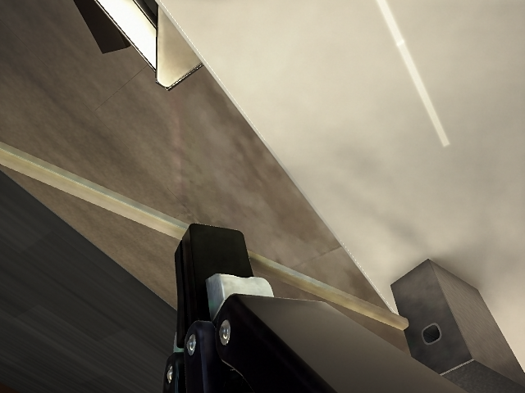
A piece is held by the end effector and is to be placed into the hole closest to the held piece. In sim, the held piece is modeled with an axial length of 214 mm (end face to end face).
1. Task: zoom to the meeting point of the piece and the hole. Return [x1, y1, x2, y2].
[340, 260, 460, 380]
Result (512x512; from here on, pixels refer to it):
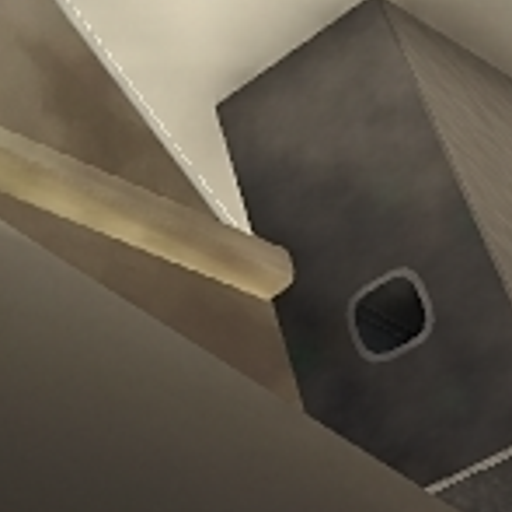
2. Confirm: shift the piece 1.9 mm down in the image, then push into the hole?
No. That move goes the wrong way. Swing the piece's back end 4 degrees up in the image and 3 degrees toward the camera, pivoting on its leading end. Move the piece 1.9 mm up in the image. Then guide it straight in.
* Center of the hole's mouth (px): (389,315)
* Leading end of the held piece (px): (273,273)
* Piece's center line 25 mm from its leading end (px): (78,189)
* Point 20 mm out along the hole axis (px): (254,241)
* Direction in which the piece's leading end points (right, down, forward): [0.88, 0.42, 0.23]
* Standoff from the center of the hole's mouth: 16.5 mm
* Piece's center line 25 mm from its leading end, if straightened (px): (93,175)
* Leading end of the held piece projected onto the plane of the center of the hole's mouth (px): (383,333)
